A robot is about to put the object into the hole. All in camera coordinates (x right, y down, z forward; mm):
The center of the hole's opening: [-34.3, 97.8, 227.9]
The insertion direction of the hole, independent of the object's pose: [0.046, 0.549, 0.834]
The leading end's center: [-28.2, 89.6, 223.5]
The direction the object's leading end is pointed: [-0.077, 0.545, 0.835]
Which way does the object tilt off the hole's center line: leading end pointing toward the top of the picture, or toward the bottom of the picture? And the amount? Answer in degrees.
0°
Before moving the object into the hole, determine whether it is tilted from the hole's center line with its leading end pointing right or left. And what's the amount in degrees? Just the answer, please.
left, 7°
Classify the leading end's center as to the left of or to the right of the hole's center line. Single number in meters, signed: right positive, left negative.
0.0065
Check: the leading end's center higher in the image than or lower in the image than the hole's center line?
higher
